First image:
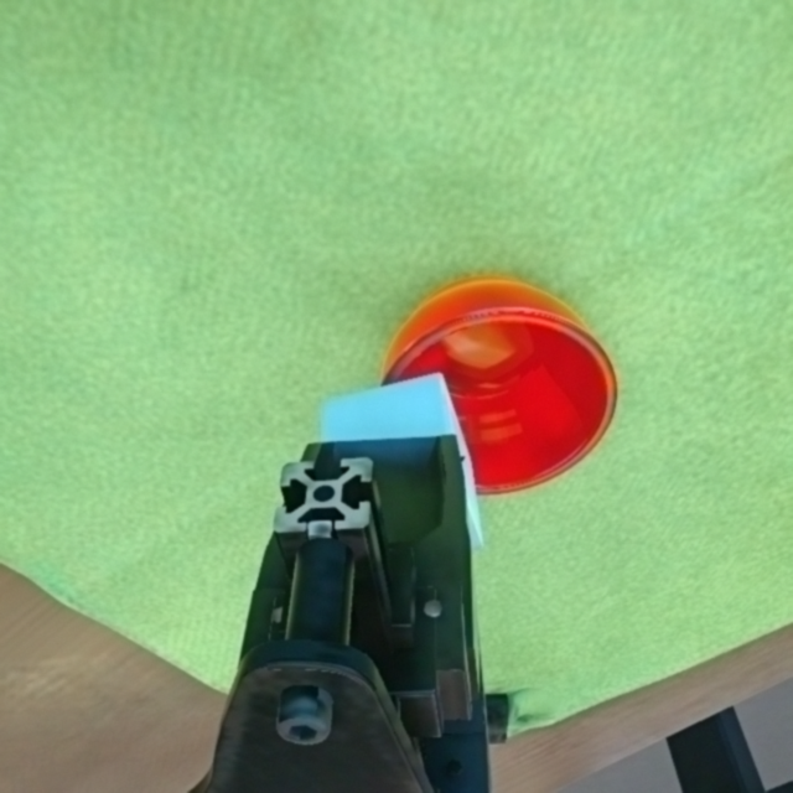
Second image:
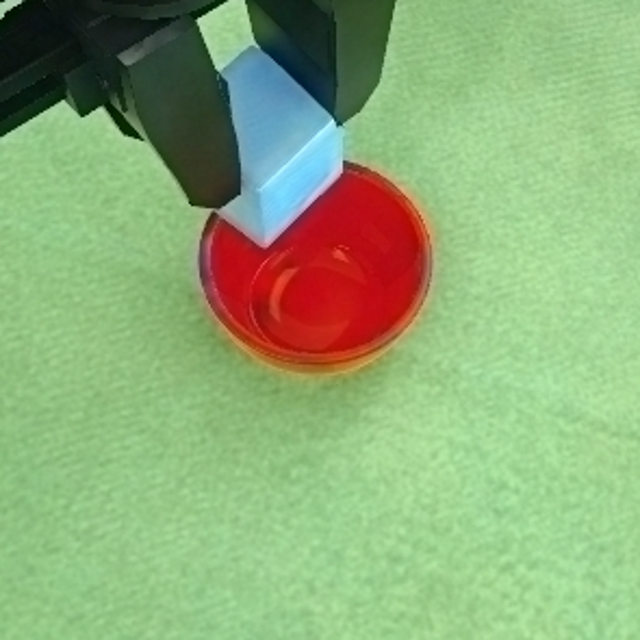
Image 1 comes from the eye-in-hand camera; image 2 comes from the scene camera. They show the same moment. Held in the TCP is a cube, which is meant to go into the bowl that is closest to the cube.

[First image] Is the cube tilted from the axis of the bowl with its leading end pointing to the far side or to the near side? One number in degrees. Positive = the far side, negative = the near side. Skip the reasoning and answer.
-0.7

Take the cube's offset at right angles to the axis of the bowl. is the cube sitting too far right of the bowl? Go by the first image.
no

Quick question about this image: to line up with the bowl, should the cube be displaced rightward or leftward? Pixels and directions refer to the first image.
It should be displaced rightward.

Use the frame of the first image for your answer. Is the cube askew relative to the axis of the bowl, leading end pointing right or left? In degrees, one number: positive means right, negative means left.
1.0
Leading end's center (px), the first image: (398, 429)
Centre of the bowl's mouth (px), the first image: (496, 411)
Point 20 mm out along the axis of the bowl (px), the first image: (513, 485)
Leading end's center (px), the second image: (262, 179)
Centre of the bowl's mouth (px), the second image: (317, 255)
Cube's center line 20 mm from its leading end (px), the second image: (255, 124)
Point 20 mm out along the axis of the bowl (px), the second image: (318, 208)
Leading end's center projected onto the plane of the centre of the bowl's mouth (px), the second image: (262, 186)
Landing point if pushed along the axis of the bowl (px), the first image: (397, 418)

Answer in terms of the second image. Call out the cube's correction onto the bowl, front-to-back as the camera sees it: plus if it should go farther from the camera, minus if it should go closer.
-16.2 mm

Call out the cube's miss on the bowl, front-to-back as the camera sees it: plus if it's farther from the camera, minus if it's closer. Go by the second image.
+16.2 mm
